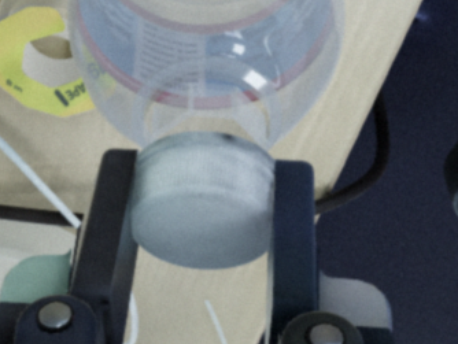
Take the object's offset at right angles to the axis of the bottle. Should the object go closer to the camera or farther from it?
Closer

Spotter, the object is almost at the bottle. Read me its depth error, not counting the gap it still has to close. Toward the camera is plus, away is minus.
-1.7 mm

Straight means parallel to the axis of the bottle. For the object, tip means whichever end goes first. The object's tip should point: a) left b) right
a

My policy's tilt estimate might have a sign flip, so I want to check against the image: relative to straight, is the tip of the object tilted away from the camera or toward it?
The tip is tilted toward the camera.

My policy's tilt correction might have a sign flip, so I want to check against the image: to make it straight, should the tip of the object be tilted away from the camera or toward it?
The tip should be tilted away from the camera.
